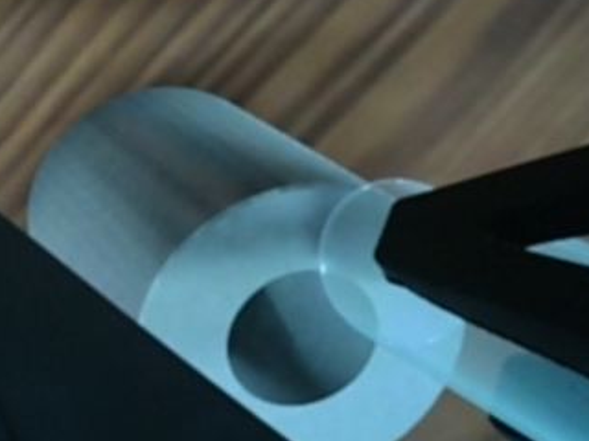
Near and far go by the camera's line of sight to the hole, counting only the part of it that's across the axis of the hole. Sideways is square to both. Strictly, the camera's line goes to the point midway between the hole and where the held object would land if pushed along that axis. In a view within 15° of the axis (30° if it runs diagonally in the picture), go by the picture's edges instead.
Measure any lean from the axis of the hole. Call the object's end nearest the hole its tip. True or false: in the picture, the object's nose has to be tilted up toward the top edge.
True

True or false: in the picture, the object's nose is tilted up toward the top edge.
False

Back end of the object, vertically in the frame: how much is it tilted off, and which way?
8.3°, up

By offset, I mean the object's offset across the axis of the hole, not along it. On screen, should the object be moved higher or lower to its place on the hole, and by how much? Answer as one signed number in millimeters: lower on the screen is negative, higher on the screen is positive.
-23.1 mm

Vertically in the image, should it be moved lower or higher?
Lower

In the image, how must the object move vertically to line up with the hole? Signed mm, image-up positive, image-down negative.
-23.1 mm

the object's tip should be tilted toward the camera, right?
yes

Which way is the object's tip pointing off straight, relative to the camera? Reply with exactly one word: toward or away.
away
